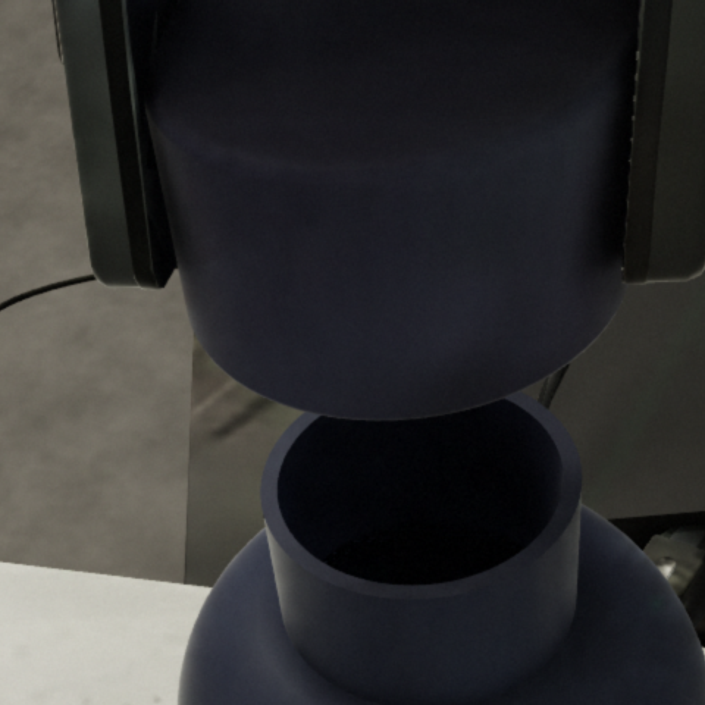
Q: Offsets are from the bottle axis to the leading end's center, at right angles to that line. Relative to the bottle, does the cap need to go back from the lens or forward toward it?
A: Back from the lens, 4.1 mm.
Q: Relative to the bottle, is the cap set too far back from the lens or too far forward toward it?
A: Too far forward toward the lens, 4.1 mm.
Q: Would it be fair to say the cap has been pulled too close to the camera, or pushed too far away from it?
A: pulled
